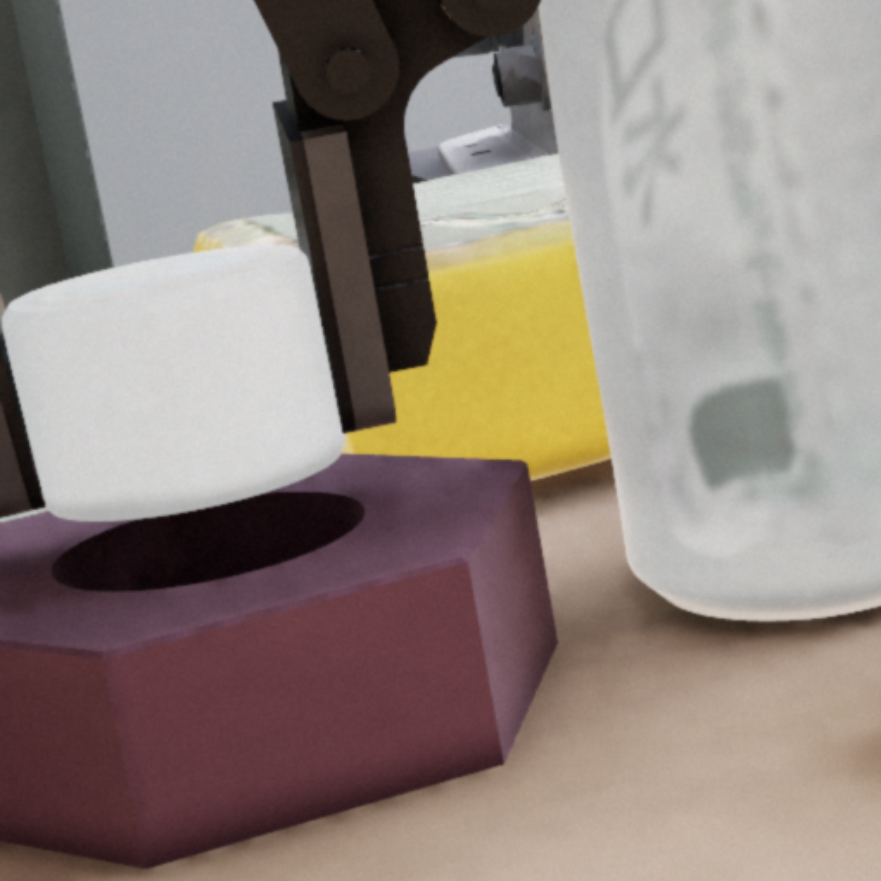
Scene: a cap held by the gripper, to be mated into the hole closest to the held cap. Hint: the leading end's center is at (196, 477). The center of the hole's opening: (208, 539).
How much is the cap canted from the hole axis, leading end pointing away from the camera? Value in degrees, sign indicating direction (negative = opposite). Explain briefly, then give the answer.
If it were straight, the cap would be seen about 77° from end-on
It's seen about 78° from end-on
Its upper end leans 78 - 77 = 1° further from the camera, so its leading end points nearer to the camera
Final answer: -1

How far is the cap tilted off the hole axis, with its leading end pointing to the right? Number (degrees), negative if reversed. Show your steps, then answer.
Leading end at (196, 477)
20 mm back along its center line: (163, 317)
If it were straight, that would be at (163, 317)
The difference has a component of 0.9 px to the left
At about 8.44 px/mm, that's 0.9 / 8.44 = 0.1 mm
Its upper end leans asin(0.1 / 20) = 0° that way
Final answer: 0

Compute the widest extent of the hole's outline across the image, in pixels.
320 px

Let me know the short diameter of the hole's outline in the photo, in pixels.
78 px

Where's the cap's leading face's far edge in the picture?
(190, 448)

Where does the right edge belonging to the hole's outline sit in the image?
(365, 507)

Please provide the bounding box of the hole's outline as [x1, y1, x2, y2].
[51, 491, 365, 591]

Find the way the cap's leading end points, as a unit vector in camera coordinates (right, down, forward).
[0.17, 0.96, 0.21]

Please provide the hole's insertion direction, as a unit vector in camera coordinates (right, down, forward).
[0.16, 0.96, 0.23]

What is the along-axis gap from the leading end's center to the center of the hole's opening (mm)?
7.4 mm

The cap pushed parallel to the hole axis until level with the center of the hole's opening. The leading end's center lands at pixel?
(207, 535)
